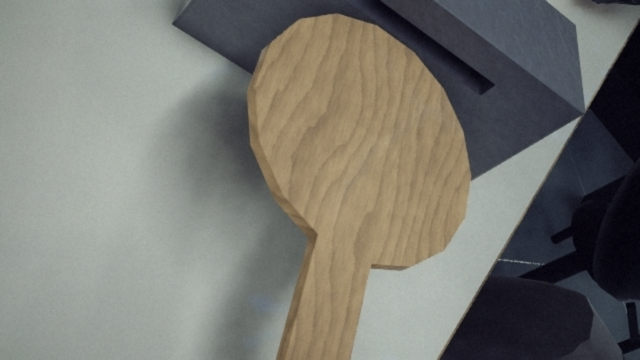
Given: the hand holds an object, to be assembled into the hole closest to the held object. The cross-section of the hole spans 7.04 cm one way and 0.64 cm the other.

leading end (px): [391, 41]
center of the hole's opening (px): [399, 26]
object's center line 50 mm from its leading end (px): [355, 189]
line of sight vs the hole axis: 39.8°
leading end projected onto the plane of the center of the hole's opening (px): [392, 30]
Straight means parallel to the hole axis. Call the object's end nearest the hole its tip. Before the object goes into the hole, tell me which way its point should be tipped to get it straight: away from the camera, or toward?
Away
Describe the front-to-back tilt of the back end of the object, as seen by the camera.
Leaning away from the camera
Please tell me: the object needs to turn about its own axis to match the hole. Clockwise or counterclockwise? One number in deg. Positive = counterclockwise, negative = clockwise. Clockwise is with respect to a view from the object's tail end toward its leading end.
-0.5
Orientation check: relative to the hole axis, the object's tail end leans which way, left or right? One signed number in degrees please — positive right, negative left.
-5.3
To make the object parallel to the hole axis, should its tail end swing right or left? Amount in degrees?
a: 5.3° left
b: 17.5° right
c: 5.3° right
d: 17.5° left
c
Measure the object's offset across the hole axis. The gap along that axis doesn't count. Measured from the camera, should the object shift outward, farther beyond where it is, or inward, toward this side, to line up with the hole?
Inward
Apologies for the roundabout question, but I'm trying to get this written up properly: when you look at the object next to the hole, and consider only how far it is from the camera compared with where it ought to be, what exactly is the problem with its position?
It's too far from the camera
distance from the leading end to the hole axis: 2.5 mm
